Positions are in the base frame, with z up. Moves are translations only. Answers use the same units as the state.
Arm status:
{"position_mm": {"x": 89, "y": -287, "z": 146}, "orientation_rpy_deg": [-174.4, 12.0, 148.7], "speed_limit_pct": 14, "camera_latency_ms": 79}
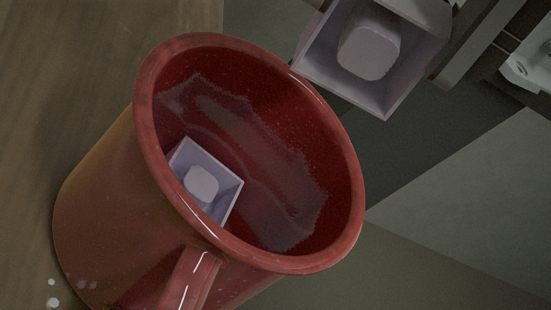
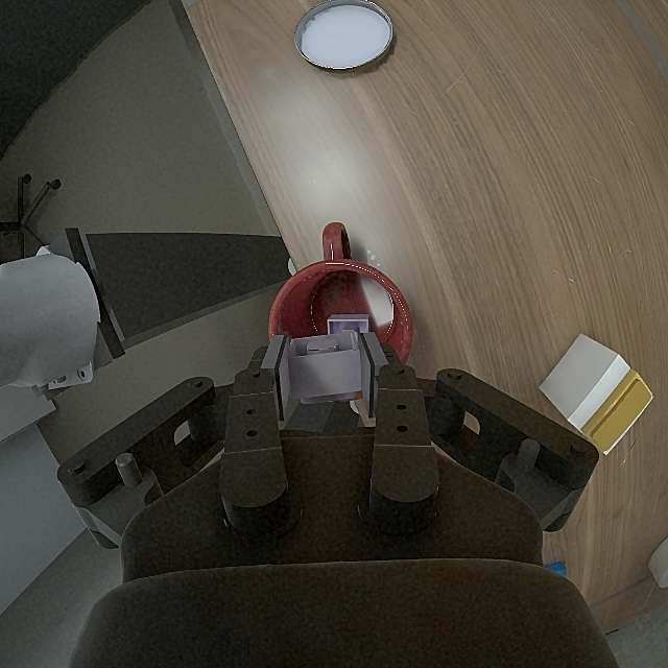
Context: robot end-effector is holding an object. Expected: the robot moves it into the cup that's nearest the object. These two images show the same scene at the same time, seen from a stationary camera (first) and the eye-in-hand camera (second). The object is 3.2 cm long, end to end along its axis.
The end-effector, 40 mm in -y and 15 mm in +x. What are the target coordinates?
{"x": 104, "y": -327, "z": 146}
